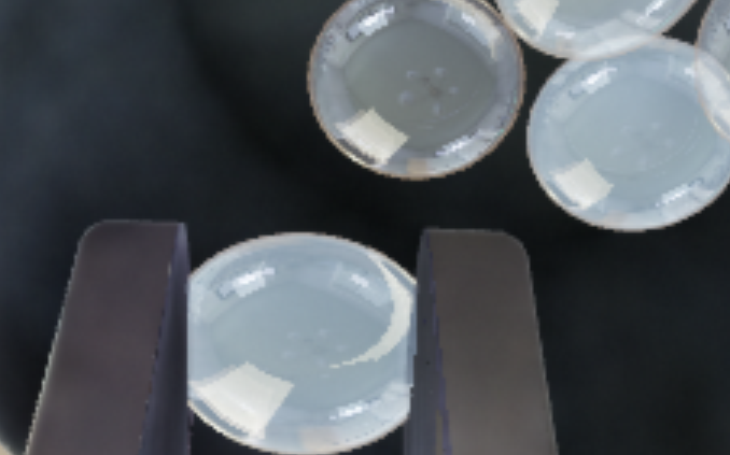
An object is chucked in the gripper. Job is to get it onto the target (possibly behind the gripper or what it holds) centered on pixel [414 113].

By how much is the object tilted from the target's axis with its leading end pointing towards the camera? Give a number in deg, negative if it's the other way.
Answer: 8

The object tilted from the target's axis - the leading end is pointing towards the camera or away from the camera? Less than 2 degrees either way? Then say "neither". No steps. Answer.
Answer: Towards

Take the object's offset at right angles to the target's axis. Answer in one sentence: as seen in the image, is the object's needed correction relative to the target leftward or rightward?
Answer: Its needed correction is rightward.

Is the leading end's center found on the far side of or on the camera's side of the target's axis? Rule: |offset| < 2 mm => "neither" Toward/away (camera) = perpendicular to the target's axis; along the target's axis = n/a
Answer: Far side

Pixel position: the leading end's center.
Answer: (304, 310)

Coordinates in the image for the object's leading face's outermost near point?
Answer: (308, 218)

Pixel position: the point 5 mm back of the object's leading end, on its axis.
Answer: (301, 364)

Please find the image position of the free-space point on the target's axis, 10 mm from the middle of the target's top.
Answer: (413, 175)

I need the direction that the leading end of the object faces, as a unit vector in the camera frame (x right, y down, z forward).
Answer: [0.05, -0.66, 0.75]

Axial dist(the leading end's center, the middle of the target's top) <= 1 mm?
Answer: No

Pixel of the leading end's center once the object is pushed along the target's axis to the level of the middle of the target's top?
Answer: (327, 138)

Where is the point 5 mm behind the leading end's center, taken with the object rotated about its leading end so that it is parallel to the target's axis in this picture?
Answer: (297, 356)

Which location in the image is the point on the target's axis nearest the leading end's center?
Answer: (410, 283)
